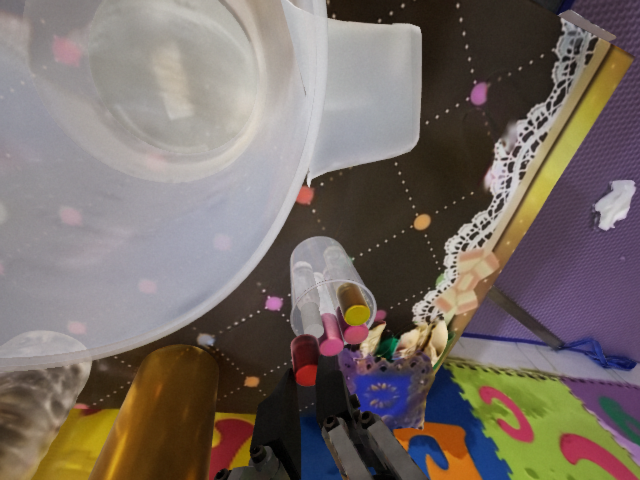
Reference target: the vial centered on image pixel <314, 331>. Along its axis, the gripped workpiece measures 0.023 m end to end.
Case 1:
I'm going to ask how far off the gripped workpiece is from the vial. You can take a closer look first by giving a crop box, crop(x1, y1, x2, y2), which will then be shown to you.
crop(280, 290, 380, 390)
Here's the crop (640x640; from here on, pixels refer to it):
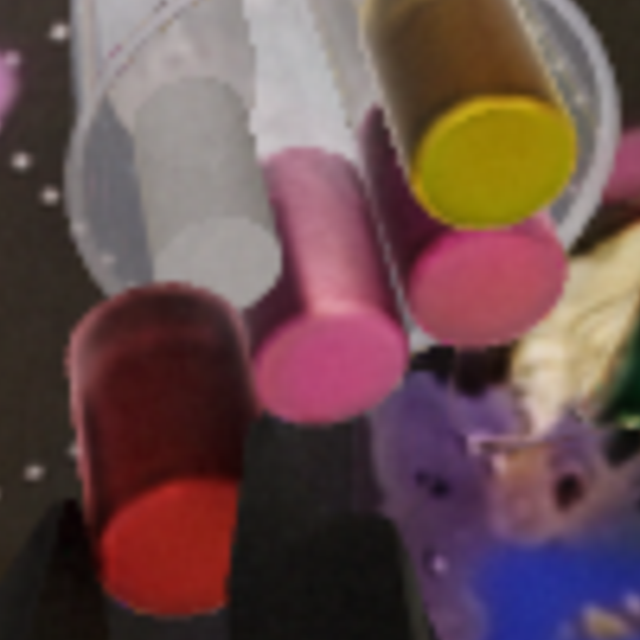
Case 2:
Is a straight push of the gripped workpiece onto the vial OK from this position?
No. Move the gripped workpiece 7.1 mm right and 2.2 mm toward the camera. Then slide it straight on.
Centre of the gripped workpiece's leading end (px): [156, 348]
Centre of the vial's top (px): [218, 267]
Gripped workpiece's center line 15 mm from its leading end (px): [179, 476]
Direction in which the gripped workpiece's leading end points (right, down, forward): [-0.17, -0.46, 0.87]
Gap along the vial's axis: 6.4 mm
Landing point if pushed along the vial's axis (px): [149, 298]
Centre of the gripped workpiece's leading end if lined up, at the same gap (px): [227, 316]
